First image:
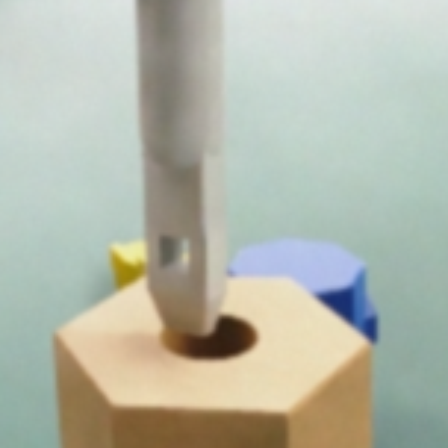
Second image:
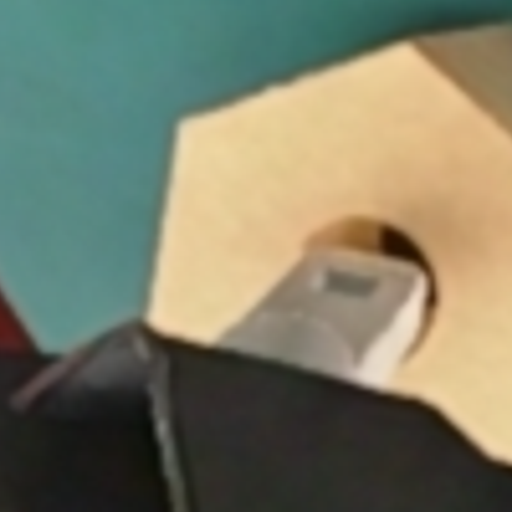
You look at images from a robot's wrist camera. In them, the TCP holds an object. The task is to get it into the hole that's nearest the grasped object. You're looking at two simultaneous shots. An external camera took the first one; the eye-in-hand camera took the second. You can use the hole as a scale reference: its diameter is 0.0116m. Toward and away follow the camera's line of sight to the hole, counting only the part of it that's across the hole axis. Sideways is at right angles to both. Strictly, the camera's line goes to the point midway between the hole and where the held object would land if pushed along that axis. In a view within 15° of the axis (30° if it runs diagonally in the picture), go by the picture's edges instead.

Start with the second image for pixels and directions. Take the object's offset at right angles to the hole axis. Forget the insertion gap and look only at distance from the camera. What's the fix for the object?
Move it away from the camera.

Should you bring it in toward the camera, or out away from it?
Out away from it

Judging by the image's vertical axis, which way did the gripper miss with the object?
Up

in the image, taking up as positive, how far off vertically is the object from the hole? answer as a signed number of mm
+0.9 mm

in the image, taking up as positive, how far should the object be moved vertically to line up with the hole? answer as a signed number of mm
-0.9 mm

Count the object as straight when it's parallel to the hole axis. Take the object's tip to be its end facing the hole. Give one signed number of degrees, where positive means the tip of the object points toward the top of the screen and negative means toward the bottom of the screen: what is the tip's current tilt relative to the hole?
8.3
